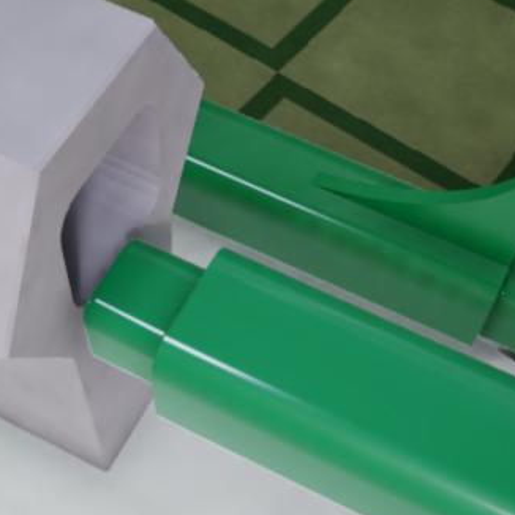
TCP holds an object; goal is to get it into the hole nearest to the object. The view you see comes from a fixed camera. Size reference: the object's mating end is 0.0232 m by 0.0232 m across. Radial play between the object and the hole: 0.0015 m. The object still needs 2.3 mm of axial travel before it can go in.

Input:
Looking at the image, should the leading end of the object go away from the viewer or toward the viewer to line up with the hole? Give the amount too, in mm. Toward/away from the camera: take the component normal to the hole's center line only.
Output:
Toward, 8.3 mm

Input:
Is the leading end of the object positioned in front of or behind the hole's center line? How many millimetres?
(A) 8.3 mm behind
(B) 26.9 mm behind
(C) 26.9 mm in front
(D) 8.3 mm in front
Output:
A

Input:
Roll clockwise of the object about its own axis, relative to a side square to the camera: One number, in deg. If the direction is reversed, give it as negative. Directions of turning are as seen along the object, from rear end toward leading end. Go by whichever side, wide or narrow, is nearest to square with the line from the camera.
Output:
24

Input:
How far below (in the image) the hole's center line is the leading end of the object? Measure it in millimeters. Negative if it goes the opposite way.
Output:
12.2

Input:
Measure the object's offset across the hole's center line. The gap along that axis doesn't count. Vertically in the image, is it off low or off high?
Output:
Low

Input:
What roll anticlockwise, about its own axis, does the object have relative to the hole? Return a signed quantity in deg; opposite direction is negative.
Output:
1

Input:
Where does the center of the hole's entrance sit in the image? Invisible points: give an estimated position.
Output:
(115, 208)

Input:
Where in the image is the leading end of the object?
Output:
(111, 296)

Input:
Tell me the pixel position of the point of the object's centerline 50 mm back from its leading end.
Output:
(412, 436)

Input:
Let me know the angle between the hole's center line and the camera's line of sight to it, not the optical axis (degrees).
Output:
69°

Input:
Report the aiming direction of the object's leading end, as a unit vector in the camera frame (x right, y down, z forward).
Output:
[-0.89, -0.41, 0.20]

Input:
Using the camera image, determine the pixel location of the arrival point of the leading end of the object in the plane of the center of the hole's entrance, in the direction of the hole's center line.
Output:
(98, 290)

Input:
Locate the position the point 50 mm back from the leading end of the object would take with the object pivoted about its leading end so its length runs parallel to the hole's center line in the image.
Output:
(412, 437)
